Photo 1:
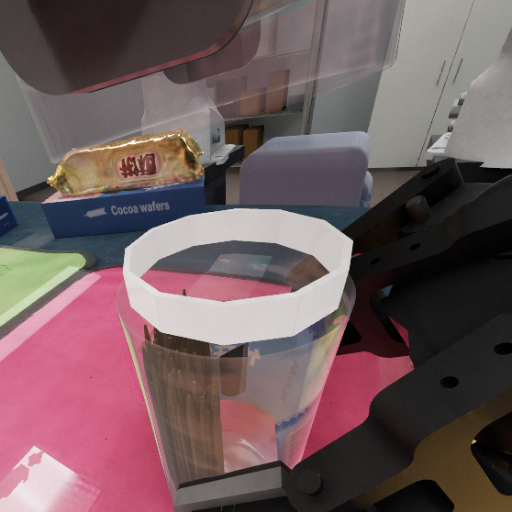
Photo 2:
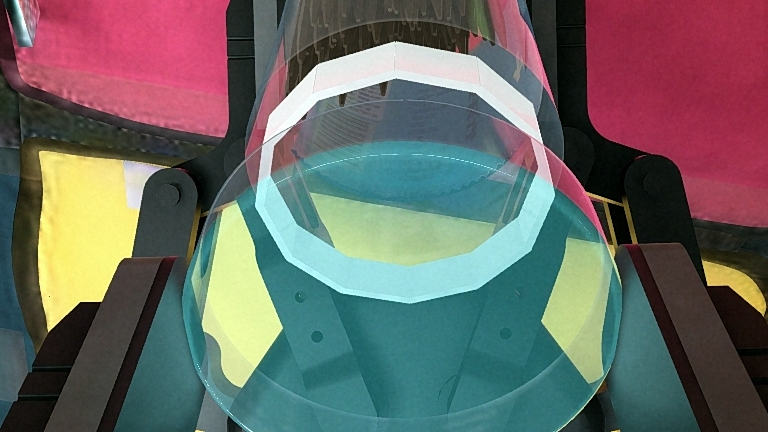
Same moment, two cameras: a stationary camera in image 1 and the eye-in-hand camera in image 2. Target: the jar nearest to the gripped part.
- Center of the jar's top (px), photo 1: (230, 244)
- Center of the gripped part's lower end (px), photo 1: (203, 117)
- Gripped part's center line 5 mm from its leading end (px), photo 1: (198, 80)
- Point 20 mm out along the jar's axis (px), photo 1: (230, 133)
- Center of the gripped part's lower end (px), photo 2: (401, 280)
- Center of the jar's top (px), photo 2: (403, 201)
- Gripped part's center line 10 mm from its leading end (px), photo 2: (401, 330)
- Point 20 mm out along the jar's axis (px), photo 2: (402, 290)
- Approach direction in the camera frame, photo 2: [0.02, -0.65, 0.76]
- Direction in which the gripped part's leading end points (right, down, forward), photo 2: [0.01, -0.55, 0.84]
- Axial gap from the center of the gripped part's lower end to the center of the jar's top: 22.8 mm
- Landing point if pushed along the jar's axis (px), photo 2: (401, 178)
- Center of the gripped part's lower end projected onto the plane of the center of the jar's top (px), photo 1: (208, 245)
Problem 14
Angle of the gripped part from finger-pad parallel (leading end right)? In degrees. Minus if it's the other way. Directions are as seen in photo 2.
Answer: 0
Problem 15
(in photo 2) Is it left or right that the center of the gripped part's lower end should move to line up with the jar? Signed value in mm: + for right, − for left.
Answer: 0.3
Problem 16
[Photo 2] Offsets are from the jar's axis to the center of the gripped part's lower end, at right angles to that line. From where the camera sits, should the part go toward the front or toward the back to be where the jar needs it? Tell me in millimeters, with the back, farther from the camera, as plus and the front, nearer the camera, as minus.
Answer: +4.7 mm
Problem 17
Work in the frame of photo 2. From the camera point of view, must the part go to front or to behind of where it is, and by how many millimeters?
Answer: To behind, 4.7 mm
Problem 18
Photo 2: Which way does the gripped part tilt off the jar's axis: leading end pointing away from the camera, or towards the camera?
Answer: Away
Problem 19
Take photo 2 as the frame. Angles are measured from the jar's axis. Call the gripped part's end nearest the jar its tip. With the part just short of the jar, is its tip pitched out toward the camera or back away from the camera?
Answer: Back away from the camera
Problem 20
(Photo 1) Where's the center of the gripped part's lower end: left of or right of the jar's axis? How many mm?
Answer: 4.7 mm left
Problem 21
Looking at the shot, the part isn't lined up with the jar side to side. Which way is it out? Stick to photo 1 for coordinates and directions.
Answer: Left
